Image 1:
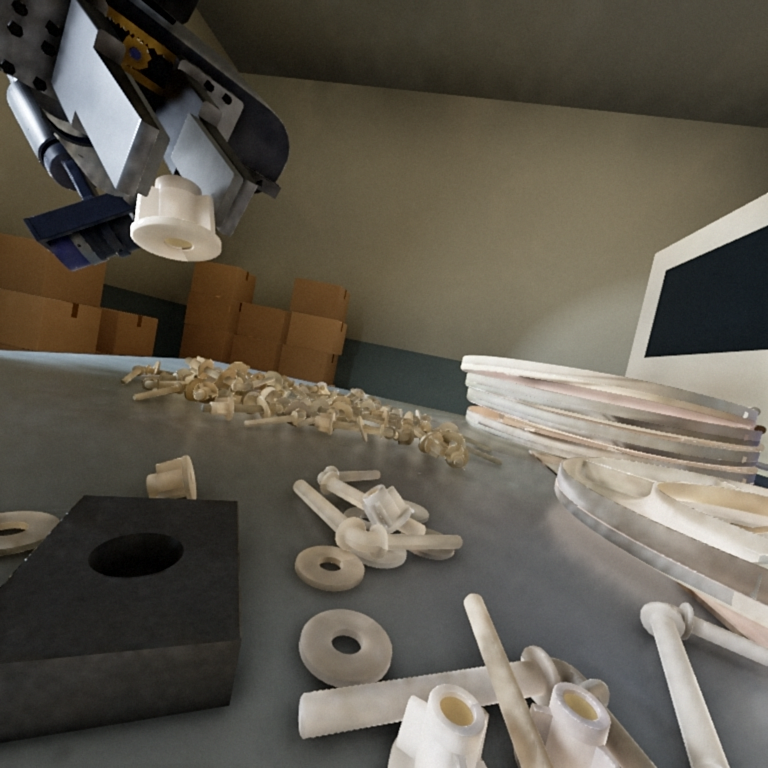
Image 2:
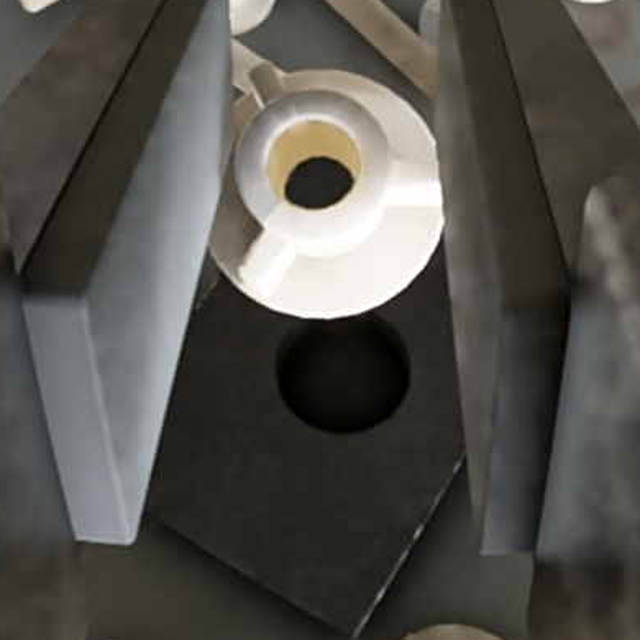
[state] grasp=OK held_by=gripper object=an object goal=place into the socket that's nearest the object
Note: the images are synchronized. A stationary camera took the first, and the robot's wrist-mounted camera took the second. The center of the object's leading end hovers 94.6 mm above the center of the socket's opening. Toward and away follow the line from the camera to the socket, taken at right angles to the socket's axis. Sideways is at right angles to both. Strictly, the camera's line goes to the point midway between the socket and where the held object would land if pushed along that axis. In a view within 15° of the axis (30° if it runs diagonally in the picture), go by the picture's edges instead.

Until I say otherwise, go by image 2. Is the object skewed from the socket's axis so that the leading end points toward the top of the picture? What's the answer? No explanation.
Yes
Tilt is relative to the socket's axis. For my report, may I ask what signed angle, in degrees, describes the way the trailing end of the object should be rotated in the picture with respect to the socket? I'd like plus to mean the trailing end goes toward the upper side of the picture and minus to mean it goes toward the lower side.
+17°
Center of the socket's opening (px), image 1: (138, 553)
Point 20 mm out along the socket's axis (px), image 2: (339, 337)
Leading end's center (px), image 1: (178, 244)
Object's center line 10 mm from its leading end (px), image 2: (317, 179)
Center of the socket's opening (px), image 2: (342, 368)
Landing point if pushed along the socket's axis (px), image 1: (129, 542)
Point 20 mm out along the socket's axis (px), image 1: (149, 490)
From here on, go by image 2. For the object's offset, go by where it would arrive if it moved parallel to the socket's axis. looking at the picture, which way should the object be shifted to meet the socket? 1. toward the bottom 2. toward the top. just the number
2
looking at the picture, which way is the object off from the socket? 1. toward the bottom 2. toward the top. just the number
1
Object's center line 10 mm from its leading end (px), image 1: (179, 213)
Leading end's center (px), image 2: (321, 194)
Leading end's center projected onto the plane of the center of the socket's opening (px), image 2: (342, 408)
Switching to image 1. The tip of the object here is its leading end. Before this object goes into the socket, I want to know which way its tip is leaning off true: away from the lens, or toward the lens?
Toward the lens
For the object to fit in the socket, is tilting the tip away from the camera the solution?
Yes
